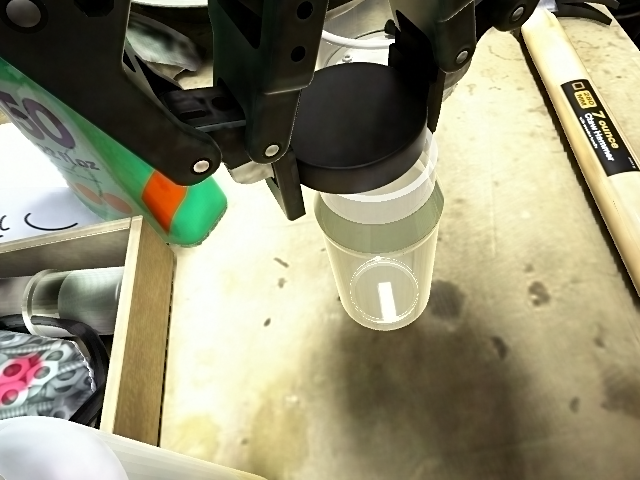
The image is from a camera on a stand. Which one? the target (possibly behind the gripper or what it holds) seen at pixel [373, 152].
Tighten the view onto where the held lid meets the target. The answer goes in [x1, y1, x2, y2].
[210, 0, 520, 310]
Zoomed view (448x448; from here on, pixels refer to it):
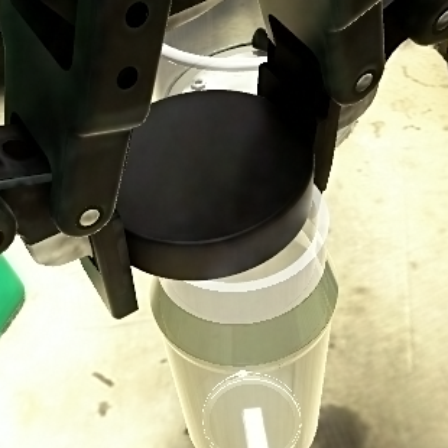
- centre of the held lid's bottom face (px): (202, 197)
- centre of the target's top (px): (236, 220)
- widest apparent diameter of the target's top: 183 px
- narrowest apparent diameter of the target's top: 134 px
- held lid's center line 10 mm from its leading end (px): (198, 164)
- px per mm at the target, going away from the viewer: 3.3
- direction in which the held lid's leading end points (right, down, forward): [0.16, 0.54, 0.83]

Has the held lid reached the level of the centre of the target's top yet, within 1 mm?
yes
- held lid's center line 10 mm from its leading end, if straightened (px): (198, 164)
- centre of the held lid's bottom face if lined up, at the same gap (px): (236, 219)
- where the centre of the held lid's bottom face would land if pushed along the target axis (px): (203, 198)

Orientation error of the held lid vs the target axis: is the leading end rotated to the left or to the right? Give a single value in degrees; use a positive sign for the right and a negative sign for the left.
0

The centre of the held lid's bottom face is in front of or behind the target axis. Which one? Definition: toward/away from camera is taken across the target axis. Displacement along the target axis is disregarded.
behind

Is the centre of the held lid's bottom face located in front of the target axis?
no

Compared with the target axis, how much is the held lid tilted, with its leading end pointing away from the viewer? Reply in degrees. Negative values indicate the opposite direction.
0
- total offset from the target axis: 10.8 mm
